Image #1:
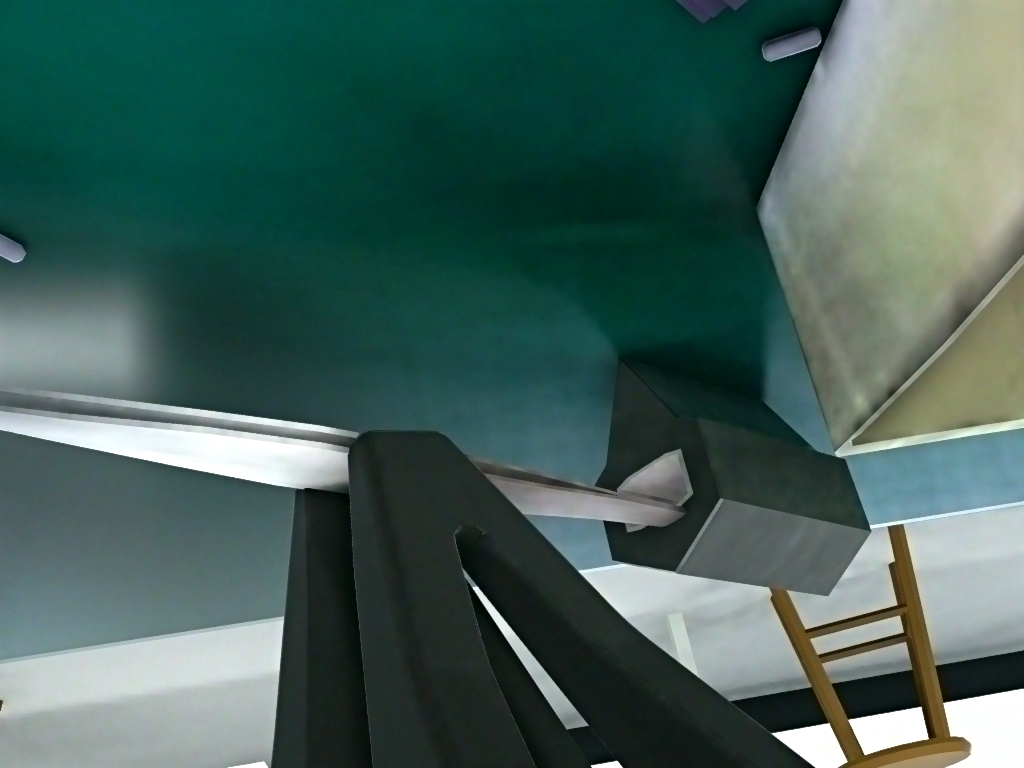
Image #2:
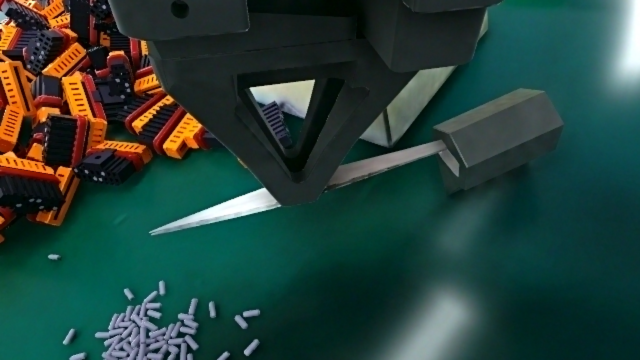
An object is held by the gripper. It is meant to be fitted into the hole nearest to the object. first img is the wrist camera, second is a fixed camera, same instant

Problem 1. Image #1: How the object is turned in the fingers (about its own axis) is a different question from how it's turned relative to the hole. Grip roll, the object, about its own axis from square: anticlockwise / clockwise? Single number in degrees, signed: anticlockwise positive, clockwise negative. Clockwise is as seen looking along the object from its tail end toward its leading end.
-3
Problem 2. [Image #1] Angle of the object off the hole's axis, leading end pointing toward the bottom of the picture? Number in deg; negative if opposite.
-1
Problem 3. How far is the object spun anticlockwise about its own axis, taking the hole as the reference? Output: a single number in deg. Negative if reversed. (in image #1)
+2
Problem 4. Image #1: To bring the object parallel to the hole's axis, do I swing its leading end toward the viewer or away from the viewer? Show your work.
If it were straight, the object would be seen about 43° from end-on
It's seen about 36° from end-on
Its tail end leans 43 - 36 = 7° toward the viewer, so its leading end points away from the viewer
=> Toward
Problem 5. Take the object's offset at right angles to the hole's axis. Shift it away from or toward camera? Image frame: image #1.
Away
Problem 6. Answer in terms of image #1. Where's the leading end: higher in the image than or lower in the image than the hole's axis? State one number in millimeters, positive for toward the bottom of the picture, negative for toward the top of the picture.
+3.5
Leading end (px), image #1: [672, 517]
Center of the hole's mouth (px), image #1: [653, 491]
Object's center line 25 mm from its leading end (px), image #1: [573, 500]
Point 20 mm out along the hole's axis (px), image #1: [565, 472]
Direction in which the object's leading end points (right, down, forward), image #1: [0.69, 0.18, 0.70]
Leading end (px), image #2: [444, 144]
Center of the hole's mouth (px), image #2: [448, 158]
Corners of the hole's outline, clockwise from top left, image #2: [439, 141], [457, 162], [456, 175], [439, 154]
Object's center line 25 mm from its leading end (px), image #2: [385, 162]
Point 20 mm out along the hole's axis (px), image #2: [404, 177]
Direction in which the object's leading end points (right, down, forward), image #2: [0.96, -0.29, 0.05]
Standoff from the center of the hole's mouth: 0.3 mm
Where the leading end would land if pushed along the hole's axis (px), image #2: [444, 144]
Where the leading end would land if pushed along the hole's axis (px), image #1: [674, 517]
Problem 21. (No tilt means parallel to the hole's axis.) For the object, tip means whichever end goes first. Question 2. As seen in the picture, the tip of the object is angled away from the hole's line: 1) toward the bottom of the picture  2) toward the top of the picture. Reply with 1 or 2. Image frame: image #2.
1
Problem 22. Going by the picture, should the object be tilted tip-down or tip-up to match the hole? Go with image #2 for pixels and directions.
tip-up
